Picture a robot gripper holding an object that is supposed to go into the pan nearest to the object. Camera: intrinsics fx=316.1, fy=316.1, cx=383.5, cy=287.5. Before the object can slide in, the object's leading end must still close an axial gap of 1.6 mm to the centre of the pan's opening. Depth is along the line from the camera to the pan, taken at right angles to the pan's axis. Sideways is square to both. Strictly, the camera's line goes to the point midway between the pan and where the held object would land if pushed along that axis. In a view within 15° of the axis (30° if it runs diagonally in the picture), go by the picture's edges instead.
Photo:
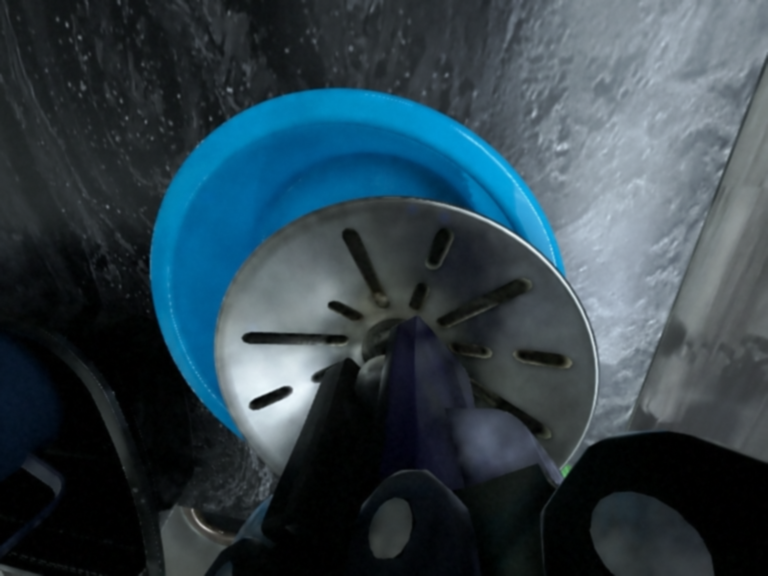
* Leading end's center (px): (399, 350)
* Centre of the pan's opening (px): (338, 330)
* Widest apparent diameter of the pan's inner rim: 385 px
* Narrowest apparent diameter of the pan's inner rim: 336 px
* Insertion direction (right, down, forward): [0.17, -0.33, 0.93]
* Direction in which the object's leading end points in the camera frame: [0.14, -0.33, 0.93]
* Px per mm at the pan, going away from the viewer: 3.1
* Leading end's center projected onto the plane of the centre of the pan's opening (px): (400, 347)
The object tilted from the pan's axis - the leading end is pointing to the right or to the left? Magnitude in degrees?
Left, 1°
